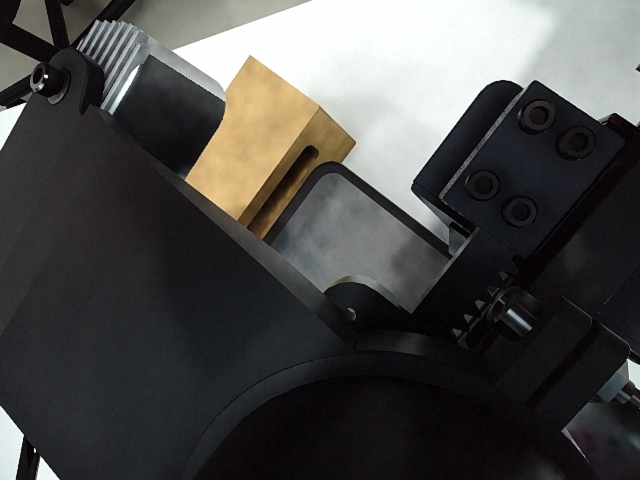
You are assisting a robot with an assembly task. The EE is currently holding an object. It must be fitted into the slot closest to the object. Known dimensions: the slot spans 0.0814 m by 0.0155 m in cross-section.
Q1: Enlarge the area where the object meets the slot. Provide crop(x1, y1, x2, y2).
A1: crop(130, 50, 440, 360)
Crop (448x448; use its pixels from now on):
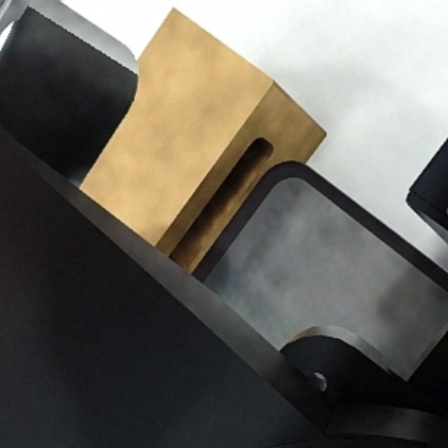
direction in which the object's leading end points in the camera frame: [-0.65, -0.59, 0.47]
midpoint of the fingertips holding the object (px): (395, 416)
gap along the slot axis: 7.5 mm
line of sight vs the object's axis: 56.4 degrees
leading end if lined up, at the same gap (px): (207, 259)
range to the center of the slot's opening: 21.3 cm
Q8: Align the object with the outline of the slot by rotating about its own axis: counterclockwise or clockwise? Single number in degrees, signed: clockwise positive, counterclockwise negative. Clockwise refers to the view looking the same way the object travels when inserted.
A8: 0.5
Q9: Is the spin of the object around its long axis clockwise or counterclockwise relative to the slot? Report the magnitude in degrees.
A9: 0.5 degrees counterclockwise
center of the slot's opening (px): (191, 245)
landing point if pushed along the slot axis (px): (199, 234)
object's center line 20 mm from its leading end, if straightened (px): (260, 288)
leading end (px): (215, 248)
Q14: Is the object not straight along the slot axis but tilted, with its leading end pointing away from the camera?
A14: yes
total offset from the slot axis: 4.4 mm
